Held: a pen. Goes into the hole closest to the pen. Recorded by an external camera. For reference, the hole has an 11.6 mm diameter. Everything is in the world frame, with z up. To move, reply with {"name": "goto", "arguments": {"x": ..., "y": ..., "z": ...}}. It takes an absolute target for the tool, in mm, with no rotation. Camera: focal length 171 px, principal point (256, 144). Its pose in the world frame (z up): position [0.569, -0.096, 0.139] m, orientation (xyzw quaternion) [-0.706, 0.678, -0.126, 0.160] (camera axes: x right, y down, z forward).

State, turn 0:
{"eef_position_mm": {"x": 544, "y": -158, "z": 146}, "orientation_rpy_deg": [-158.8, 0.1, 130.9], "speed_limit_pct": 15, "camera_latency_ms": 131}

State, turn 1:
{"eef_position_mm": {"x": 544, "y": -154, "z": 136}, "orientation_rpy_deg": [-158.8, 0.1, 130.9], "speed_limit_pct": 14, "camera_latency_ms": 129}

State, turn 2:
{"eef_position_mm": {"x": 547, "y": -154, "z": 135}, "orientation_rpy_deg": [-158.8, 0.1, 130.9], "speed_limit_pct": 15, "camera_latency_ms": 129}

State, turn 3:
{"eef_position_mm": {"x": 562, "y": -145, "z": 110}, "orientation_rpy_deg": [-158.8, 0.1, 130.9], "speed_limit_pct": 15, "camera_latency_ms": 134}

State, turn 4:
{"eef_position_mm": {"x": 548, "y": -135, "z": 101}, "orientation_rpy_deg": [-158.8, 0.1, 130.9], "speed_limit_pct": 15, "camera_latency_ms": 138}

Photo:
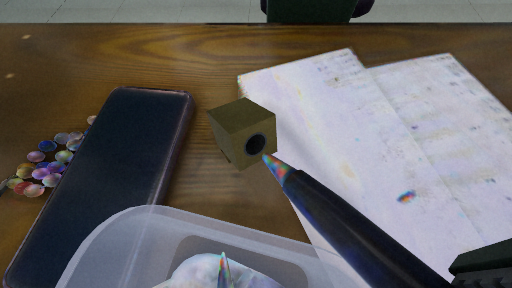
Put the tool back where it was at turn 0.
{"name": "goto", "arguments": {"x": 544, "y": -158, "z": 146}}
